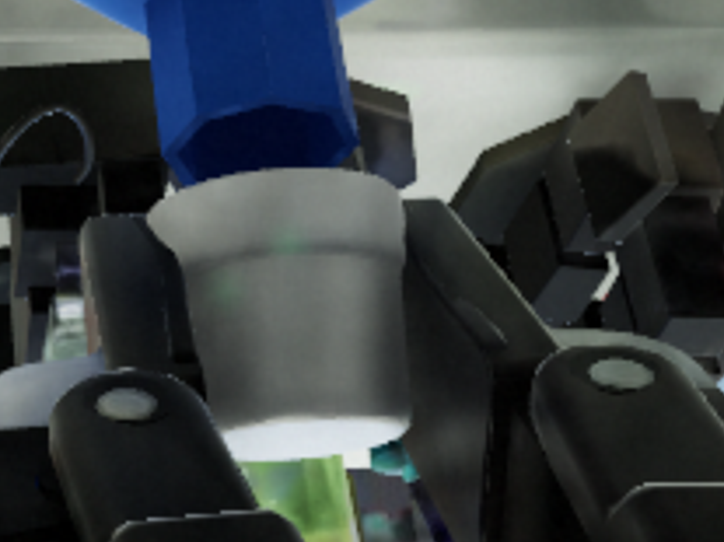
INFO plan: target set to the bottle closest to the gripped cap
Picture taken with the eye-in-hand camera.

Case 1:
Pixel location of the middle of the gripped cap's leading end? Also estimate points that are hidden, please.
(271, 211)
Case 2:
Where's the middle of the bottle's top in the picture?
(260, 148)
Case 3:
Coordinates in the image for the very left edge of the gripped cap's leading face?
(144, 224)
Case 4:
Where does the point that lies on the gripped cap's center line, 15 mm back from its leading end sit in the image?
(288, 358)
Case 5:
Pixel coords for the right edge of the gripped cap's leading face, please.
(401, 197)
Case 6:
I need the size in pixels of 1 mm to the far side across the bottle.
4.9
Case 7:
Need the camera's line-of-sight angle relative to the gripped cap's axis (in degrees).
72
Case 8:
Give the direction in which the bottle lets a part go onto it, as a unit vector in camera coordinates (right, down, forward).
[-0.05, -0.85, 0.52]
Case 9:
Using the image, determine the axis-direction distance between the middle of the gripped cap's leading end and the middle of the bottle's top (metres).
0.0073
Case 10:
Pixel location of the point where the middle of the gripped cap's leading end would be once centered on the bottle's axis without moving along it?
(270, 211)
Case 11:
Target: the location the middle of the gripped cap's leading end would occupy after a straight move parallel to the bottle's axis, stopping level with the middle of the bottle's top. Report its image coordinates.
(261, 148)
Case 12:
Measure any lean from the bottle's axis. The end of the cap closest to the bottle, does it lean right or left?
It leans right.
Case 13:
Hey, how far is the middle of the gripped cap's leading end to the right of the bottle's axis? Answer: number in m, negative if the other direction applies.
0.0001
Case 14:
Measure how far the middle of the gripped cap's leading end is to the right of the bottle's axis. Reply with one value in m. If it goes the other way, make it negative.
0.0001
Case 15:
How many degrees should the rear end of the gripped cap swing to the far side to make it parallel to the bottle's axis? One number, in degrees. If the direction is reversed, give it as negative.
-9
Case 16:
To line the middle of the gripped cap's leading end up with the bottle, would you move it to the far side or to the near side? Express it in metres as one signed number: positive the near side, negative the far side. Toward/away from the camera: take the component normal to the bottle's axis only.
-0.0001
